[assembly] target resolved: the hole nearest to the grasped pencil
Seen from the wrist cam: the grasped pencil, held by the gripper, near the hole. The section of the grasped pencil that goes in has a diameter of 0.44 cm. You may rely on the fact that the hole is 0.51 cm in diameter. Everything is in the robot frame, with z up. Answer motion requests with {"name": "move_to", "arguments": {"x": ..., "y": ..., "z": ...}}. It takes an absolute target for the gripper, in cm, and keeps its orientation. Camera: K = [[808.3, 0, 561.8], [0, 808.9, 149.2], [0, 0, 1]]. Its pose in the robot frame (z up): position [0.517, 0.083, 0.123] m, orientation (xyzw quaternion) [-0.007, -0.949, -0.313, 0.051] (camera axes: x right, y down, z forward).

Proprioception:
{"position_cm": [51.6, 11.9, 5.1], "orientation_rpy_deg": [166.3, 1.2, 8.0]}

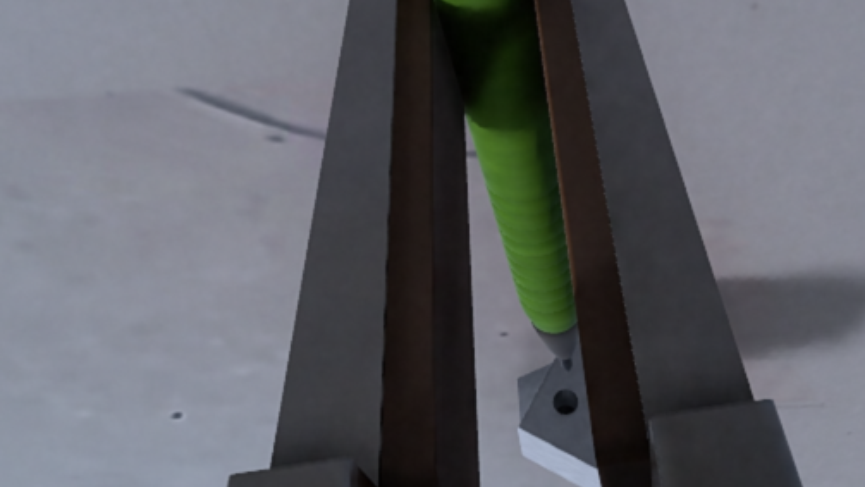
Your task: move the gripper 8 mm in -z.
{"name": "move_to", "arguments": {"x": 51.6, "y": 11.9, "z": 4.3}}
